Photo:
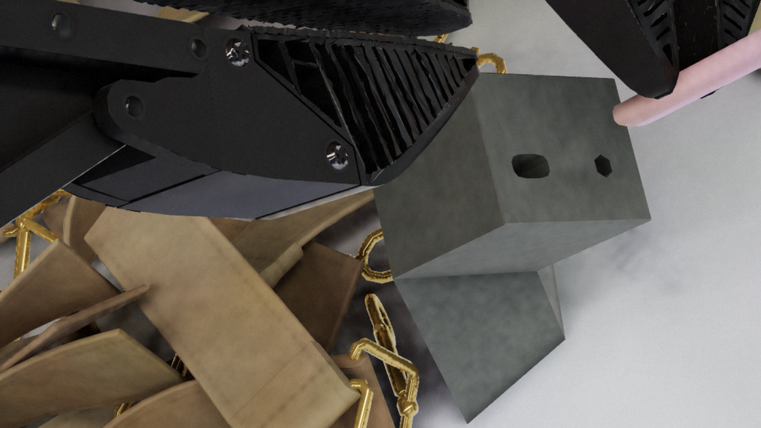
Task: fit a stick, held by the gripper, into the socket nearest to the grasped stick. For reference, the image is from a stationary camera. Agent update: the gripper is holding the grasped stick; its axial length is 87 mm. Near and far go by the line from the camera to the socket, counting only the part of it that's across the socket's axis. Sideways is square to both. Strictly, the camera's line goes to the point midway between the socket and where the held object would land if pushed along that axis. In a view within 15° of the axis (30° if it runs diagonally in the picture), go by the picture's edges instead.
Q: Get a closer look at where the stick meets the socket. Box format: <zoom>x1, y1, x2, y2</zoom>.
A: <zoom>391, 0, 761, 370</zoom>
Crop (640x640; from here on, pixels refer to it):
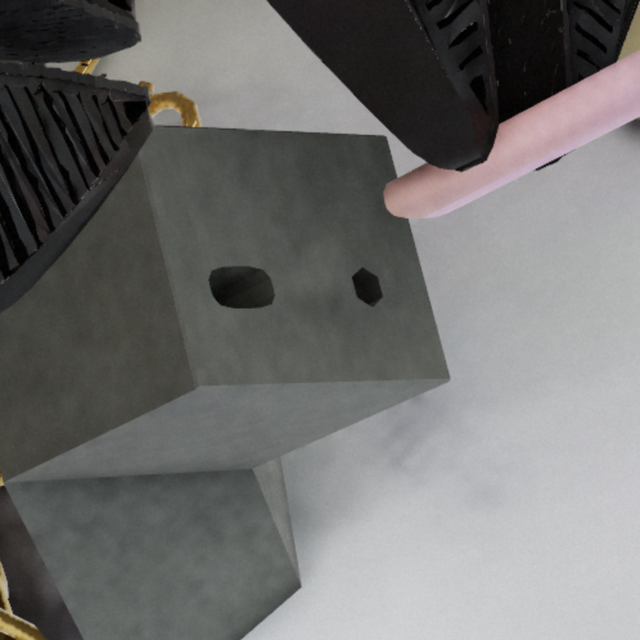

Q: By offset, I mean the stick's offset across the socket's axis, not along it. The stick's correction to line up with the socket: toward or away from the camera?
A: Toward

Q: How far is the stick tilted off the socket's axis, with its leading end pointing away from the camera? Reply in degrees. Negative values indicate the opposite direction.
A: 5

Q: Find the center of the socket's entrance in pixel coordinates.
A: (242, 287)

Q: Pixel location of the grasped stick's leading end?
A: (408, 203)

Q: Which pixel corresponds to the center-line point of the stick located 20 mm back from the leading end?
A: (504, 153)

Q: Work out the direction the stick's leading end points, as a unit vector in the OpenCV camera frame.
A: [-0.52, 0.29, 0.80]

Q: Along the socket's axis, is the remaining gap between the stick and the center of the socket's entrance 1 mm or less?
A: no

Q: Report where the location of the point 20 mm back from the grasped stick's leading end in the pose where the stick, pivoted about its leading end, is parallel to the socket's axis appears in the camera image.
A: (512, 149)

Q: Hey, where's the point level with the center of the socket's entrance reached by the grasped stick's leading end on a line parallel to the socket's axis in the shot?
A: (276, 271)

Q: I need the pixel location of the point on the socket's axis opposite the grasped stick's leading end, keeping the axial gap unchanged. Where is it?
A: (374, 219)
